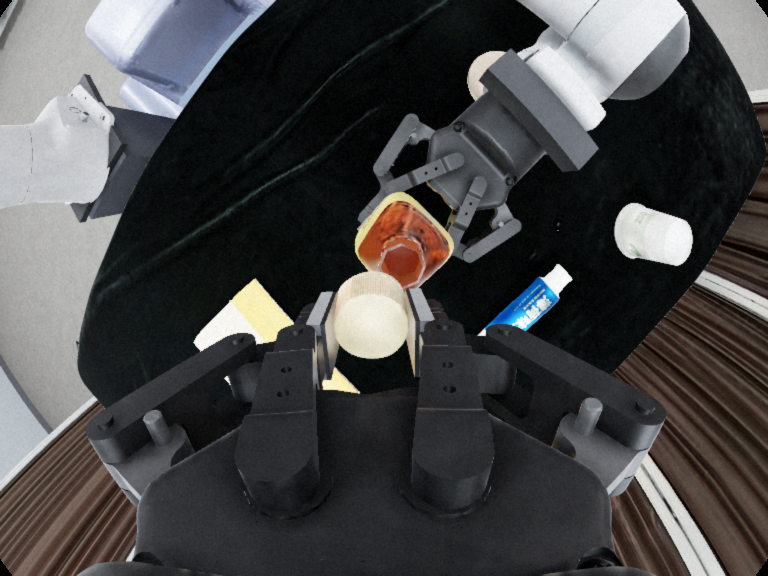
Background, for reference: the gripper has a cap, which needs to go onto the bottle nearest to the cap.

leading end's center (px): [371, 301]
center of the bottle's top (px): [401, 266]
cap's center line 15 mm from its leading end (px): [370, 316]
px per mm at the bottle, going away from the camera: 1.9
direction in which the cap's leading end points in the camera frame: [-0.03, -0.38, 0.93]
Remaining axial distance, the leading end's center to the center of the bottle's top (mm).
Can't tell exactly from nearly end-on: about 19 to 36 mm. A look from the side would settle it.
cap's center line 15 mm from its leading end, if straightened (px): [367, 313]
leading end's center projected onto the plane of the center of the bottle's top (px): [375, 286]
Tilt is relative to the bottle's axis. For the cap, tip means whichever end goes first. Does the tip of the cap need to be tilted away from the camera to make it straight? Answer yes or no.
yes
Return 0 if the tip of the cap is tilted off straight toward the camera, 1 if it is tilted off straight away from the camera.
0
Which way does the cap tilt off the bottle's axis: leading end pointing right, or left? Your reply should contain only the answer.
left
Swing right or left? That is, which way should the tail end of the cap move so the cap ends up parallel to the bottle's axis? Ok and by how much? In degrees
6 degrees left
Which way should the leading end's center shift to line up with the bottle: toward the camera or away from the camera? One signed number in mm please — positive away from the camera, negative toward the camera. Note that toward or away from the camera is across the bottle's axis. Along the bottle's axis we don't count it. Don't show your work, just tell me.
-13.0
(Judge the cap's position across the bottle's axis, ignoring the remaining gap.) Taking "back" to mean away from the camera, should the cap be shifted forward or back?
forward
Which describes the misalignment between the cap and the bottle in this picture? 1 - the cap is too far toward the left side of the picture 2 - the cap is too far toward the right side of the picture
1
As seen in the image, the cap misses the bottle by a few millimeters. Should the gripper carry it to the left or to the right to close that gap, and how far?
To the right, 11.9 mm
